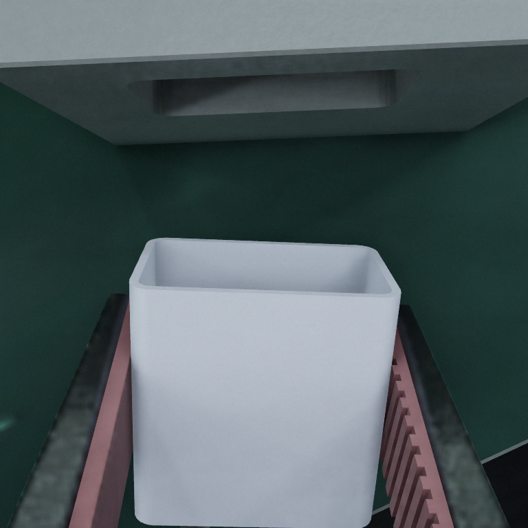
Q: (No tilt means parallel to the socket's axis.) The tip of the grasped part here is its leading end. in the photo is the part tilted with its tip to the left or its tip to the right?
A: right

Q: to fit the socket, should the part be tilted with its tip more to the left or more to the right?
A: left

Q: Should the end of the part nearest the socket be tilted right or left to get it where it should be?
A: left

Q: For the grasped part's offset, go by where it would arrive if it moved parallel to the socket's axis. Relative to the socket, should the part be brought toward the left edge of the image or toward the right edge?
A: It should be brought toward the right edge.

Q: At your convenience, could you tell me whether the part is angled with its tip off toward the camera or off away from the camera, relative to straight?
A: Toward

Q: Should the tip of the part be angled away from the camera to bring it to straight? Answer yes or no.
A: yes
